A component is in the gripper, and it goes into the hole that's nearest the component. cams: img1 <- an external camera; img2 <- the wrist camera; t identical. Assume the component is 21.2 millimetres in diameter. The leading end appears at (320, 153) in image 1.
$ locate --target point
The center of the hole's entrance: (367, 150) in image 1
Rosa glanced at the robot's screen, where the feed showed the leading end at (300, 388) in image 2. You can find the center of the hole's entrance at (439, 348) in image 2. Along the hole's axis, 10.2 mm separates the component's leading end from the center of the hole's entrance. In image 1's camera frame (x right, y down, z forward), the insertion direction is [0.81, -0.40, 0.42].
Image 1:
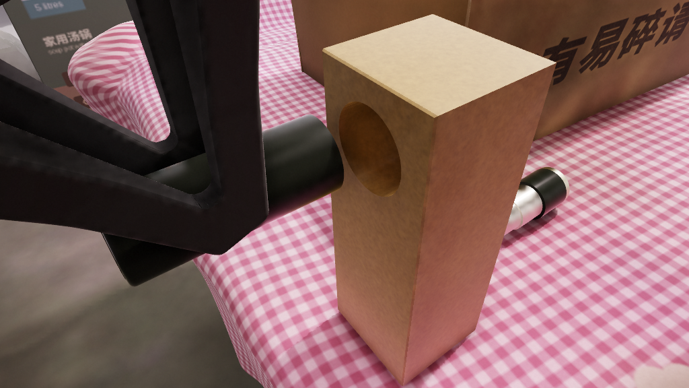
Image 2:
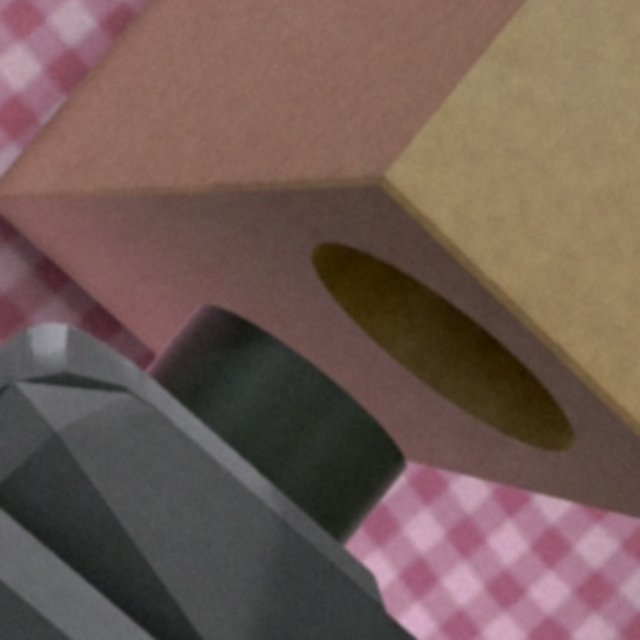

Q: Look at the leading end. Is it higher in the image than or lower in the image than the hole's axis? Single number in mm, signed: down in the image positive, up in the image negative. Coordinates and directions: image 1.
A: -4.3
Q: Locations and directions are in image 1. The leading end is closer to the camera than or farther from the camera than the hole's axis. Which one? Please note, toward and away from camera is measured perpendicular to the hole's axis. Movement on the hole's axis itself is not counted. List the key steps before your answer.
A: Image 1: leading end at (320, 153), hole at (367, 150)
Image 2: leading end at (300, 388), hole at (439, 348)
Let g be the gap along the axis, d the offset away from image 1's camera, and s the offset downward in image 1
s ≈ -4.3 mm
In image 1 it looks 11.6 mm out along the axis: 0.87 g + 0.5 d + 0.01 s = 11.6
In image 2 it looks -6.7 mm across the axis (right is positive): -0.95 d + 0.33 s = -6.7
Solving: g = 10.2 mm, d = 5.6 mm
Answer: farther
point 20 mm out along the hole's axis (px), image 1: (302, 180)
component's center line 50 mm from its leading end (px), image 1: (125, 236)
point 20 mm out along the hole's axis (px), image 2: (287, 537)
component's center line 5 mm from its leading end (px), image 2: (261, 436)
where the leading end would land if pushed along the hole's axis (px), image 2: (378, 292)
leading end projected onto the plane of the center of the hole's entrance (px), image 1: (351, 139)
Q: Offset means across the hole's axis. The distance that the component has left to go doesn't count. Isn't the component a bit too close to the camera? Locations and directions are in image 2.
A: Yes
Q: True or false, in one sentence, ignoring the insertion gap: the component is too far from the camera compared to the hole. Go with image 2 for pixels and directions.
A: False, it is not too far from the camera.
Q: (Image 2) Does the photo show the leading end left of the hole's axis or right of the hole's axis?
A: left
